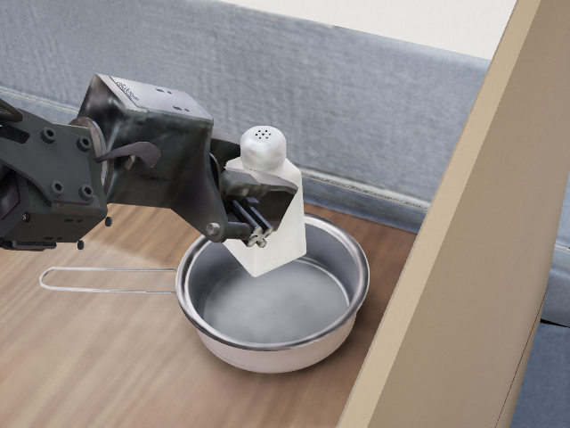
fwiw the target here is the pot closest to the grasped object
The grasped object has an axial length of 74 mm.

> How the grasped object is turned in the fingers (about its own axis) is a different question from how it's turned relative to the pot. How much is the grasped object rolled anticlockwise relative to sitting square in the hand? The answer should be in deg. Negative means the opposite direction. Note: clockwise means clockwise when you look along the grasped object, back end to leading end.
0
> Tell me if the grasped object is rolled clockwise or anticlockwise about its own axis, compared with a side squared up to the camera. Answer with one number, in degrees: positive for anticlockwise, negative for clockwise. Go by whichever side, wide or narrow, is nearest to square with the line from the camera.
+32
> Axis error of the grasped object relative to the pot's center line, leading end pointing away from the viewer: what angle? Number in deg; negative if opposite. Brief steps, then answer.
Leading end at x=263, y=248
50 mm back along its center line: x=263, y=174
If it were straight, that would be at x=256, y=176
The difference has a component of 1.2 px away from the viewer
At about 1.28 px/mm, that's 1.2 / 1.28 = 0.9 mm
Its back end leans asin(0.9 / 50) = 1° that way, so its leading end points toward the viewer
=> -1
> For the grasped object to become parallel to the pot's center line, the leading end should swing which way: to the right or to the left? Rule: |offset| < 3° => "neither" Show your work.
Leading end at x=263, y=248
50 mm back along its center line: x=263, y=174
If it were straight, that would be at x=256, y=176
The difference has a component of 7.0 px to the right
At about 2.03 px/mm, that's 7.0 / 2.03 = 3.4 mm
Its back end leans asin(3.4 / 50) = 4° that way, so its leading end points to the left
=> right
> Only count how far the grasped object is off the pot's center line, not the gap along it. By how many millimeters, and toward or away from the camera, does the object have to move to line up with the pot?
15.5 mm toward the camera.
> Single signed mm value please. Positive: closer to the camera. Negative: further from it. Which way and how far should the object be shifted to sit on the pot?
15.5
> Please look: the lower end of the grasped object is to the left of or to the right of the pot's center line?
left
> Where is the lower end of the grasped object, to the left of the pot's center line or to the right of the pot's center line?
left
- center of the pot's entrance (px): x=272, y=273
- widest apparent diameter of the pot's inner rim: 179 px
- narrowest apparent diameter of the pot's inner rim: 130 px
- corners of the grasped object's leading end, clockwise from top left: x=220, y=242, x=272, y=219, x=307, y=255, x=253, y=279
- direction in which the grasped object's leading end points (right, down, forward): [-0.01, 0.76, 0.65]
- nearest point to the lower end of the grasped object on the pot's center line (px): x=271, y=268
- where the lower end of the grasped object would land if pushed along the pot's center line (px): x=264, y=253
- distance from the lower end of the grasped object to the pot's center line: 15.8 mm
